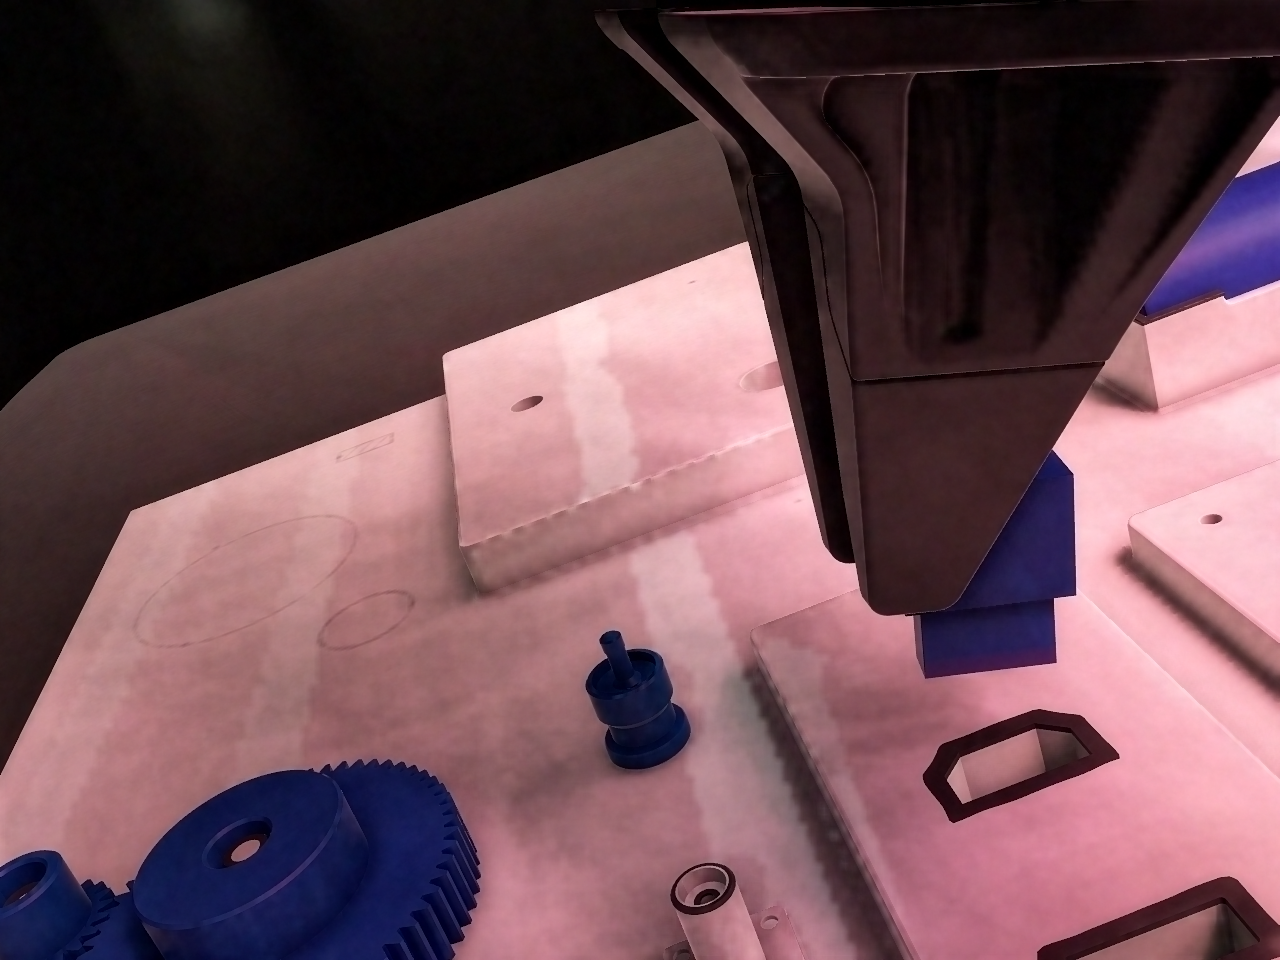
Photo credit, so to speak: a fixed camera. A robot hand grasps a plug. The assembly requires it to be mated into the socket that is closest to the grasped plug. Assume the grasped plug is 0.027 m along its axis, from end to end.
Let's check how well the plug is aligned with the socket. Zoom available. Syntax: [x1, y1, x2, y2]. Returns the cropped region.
[840, 490, 1240, 890]
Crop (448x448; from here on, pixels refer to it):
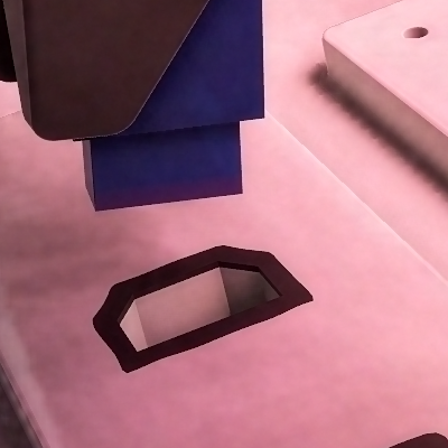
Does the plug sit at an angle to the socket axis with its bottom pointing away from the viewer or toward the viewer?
Toward
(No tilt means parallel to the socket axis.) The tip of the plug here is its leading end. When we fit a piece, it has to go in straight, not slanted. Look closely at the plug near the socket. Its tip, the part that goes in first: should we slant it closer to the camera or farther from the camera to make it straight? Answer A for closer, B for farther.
B
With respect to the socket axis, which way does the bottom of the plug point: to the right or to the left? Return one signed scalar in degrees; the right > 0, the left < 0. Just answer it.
-10
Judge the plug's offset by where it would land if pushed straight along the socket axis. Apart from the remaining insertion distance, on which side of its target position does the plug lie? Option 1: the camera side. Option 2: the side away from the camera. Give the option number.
2
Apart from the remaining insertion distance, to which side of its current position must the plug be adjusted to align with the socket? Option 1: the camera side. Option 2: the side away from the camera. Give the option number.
1
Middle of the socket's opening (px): [192, 299]
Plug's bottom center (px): [160, 185]
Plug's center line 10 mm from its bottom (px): [156, 109]
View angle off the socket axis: 51°
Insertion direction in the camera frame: [0.31, 0.86, 0.40]
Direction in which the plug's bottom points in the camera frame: [0.14, 0.93, 0.35]
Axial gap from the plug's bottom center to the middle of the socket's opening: 16 mm
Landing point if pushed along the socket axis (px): [187, 292]
